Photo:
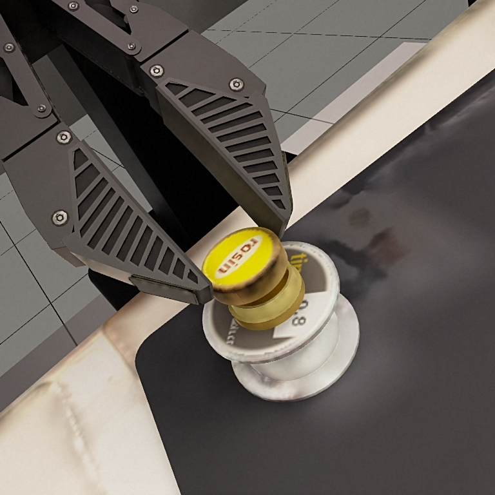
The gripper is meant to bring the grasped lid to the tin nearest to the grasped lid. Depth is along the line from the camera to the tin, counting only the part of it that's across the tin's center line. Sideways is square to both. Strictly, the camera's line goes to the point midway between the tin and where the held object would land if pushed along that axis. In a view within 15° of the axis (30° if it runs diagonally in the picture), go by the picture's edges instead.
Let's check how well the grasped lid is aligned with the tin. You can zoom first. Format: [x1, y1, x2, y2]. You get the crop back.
[180, 230, 310, 360]
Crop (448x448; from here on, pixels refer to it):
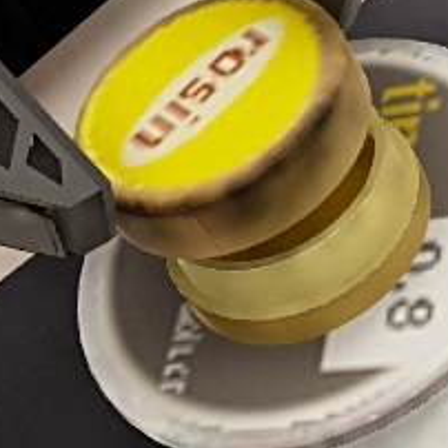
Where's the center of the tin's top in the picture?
(267, 170)
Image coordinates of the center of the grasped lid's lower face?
(234, 141)
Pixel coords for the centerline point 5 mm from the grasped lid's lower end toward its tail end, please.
(214, 109)
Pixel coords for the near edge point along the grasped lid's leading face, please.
(285, 229)
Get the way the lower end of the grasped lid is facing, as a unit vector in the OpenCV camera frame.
[0.40, 0.67, 0.62]
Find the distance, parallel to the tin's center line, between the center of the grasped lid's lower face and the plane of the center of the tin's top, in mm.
8.7 mm
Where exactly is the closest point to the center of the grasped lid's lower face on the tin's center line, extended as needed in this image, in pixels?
(236, 116)
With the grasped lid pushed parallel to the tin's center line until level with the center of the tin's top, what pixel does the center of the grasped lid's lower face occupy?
(266, 194)
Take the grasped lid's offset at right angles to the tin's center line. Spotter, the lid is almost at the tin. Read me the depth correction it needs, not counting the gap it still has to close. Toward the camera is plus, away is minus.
-3.2 mm
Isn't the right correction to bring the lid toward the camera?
No
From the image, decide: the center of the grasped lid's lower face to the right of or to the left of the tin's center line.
Left
